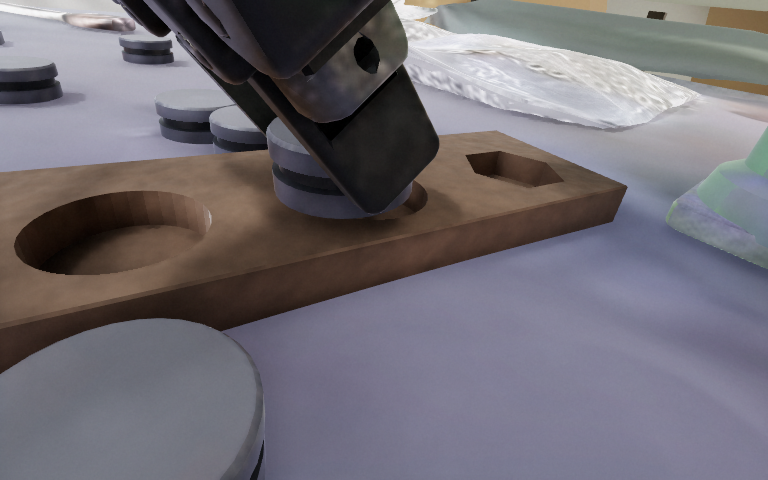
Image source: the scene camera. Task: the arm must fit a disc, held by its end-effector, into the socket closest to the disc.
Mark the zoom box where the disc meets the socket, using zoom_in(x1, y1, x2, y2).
zoom_in(130, 10, 510, 390)
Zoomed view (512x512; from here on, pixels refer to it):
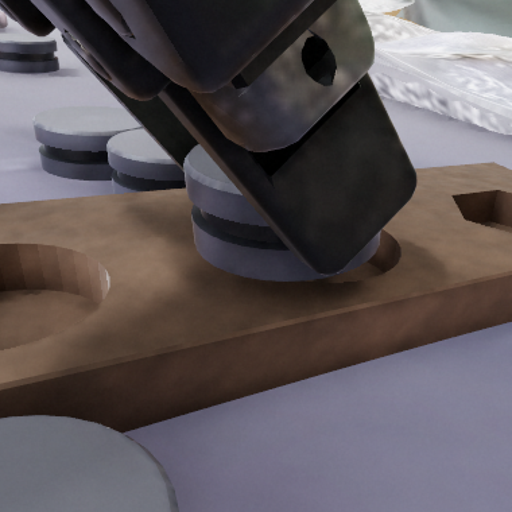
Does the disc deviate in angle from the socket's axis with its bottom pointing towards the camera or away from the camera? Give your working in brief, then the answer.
Bottom at [288, 240]
10 mm back along its center line: [287, 188]
If it were straight, that would be at [291, 187]
The difference has a component of 0.7 px towards the camera
At about 1.91 px/mm, that's 0.7 / 1.91 = 0.4 mm
Its top leans asin(0.4 / 10) = 2° that way, so its bottom points away from the camera
Final answer: Away
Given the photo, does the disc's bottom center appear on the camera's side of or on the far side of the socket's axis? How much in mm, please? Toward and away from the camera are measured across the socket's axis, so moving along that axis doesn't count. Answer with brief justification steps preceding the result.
Bottom at [288, 240], socket at [317, 241]
Gap along the axis ≈ 4.4 mm
Pushed straight in, it lands at [287, 261]
Its miss has a component of 21.8 px towards the camera
Scale that way ≈ 2.18 px/mm
Offset = 21.8 / 2.18 = 10.0 mm
Final answer: Camera's side, 10.0 mm
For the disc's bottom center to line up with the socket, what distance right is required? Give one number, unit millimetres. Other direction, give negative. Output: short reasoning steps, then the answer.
Bottom at [288, 240], socket at [317, 241]
Gap along the axis ≈ 4.4 mm
Pushed straight in, it lands at [287, 261]
Its miss has a component of 28.2 px left
Scale that way ≈ 5.09 px/mm
Offset = 28.2 / 5.09 = 5.5 mm
Final answer: 5.5
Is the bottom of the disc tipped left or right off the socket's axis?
Right
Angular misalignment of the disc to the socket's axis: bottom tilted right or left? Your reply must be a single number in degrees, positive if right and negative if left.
4
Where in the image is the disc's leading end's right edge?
[379, 242]
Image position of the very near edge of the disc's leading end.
[283, 286]
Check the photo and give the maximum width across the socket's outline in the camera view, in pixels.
172 px
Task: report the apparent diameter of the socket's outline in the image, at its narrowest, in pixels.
71 px
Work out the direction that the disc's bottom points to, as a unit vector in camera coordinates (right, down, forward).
[-0.04, 0.84, 0.55]
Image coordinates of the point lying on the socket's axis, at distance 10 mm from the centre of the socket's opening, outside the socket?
[321, 195]
